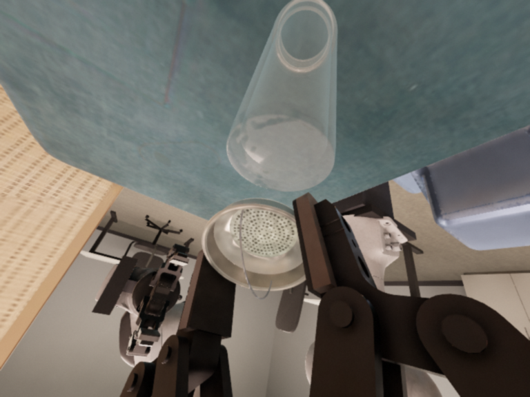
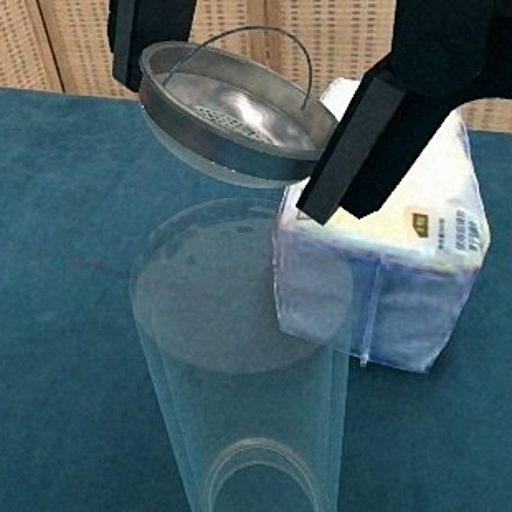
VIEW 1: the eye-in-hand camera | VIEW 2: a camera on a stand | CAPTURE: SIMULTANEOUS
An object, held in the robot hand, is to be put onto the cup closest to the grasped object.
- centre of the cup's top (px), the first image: (278, 161)
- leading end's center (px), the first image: (263, 231)
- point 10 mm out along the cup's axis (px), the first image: (275, 174)
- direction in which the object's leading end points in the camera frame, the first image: [0.14, -0.51, 0.85]
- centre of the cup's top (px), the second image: (236, 268)
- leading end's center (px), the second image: (219, 141)
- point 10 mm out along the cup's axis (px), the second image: (233, 245)
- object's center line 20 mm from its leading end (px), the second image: (252, 71)
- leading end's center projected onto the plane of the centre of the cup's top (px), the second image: (234, 268)
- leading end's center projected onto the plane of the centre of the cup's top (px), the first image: (277, 162)

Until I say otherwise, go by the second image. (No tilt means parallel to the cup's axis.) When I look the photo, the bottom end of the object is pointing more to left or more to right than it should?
left

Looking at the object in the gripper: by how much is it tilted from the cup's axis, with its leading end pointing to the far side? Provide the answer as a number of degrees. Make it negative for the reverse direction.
-3.8

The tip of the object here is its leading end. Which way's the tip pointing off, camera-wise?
Toward the camera.
